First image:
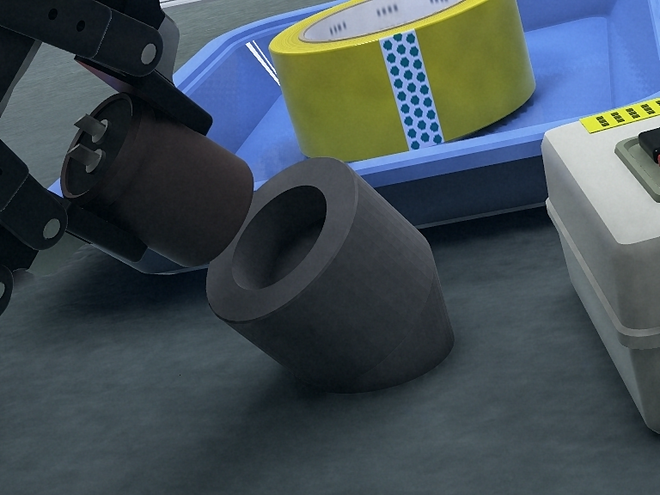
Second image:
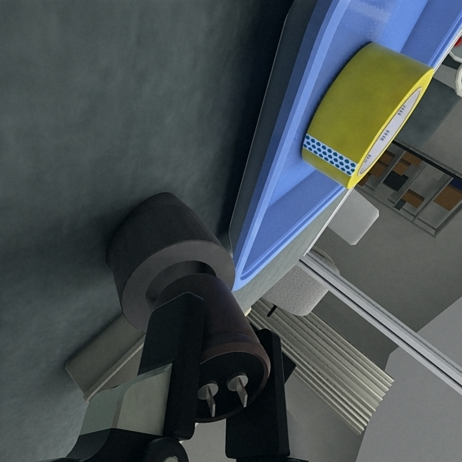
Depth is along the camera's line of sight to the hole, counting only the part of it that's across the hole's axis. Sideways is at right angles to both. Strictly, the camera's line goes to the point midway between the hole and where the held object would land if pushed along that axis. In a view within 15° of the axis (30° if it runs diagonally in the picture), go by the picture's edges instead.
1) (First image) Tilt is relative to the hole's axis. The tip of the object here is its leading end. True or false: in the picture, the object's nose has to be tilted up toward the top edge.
False
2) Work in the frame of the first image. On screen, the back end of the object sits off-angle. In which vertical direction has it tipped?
Down
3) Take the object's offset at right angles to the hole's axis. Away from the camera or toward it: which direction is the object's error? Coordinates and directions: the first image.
Away from the camera.
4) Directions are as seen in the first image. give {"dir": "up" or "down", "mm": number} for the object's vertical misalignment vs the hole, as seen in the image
{"dir": "down", "mm": 6.3}
